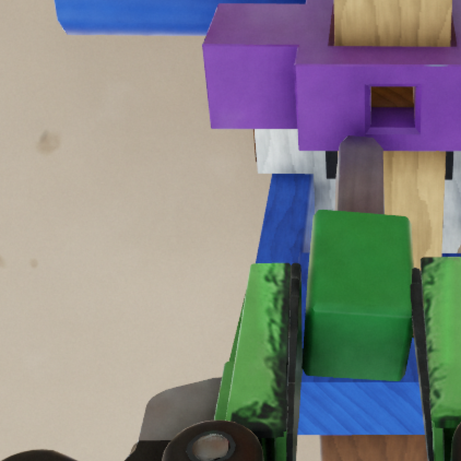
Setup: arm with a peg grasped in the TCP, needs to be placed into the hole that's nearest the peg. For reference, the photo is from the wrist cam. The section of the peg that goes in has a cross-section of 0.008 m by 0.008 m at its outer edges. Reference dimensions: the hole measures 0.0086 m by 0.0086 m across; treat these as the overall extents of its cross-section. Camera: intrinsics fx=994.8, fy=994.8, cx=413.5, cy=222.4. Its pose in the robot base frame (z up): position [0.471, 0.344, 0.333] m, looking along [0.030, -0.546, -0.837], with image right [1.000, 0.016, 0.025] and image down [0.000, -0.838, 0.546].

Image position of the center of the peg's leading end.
[359, 146]
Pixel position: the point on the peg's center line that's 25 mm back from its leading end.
[358, 232]
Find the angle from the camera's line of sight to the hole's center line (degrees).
27 degrees
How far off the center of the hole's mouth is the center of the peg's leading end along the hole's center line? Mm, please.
1.7 mm
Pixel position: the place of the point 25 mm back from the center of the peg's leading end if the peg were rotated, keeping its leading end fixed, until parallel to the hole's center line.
[356, 218]
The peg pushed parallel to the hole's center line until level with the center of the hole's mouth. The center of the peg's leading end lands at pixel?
[359, 142]
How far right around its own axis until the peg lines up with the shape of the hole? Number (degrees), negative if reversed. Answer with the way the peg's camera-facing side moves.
-7
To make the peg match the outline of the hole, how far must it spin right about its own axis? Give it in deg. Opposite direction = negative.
-7
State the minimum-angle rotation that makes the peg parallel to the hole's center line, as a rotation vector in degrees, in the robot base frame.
[-7, -1, 0]
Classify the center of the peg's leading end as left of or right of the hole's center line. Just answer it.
Left
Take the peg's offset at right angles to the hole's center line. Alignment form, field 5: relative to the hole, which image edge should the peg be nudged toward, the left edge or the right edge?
Right edge
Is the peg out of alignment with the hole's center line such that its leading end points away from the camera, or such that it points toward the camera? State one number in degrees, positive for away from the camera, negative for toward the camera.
-7
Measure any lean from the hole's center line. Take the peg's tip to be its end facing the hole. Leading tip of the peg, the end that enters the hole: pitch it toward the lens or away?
Away
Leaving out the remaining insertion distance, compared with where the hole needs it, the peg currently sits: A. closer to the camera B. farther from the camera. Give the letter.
B
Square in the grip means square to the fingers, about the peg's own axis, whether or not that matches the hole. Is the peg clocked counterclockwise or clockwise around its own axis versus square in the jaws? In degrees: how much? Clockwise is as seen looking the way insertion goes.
Clockwise, 6 degrees
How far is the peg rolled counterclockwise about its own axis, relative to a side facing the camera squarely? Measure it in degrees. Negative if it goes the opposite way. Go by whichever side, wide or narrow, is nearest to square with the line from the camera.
-5
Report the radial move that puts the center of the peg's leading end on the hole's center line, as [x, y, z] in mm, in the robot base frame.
[6.3, 7.0, 0.0]
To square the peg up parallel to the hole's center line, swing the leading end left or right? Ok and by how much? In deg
Right, 1 degree
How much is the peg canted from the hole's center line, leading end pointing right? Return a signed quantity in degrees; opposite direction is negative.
-1
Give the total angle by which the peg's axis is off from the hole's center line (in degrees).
7 degrees
